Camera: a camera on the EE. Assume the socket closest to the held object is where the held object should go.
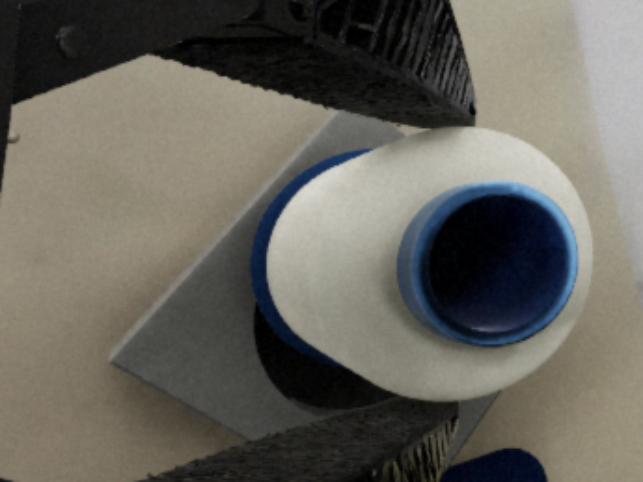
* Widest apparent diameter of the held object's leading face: 237 px
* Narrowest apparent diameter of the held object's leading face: 215 px
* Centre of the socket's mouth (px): (379, 311)
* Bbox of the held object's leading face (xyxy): [251, 150, 483, 368]

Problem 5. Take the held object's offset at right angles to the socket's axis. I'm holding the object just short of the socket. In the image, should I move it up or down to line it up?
down

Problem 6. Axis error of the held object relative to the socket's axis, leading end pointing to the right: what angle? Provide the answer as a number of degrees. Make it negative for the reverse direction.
+1.0

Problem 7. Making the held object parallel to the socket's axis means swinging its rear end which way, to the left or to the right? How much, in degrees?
Right, 1.0 degrees
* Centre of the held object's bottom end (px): (374, 257)

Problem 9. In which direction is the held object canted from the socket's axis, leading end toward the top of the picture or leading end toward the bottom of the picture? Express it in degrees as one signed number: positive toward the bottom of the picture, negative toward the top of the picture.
+0.3
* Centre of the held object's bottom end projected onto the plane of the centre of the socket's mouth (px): (372, 256)

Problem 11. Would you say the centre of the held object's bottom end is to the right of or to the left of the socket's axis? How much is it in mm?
Left, 2.6 mm

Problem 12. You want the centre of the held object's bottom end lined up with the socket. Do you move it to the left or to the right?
Right
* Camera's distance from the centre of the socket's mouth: 28.6 cm
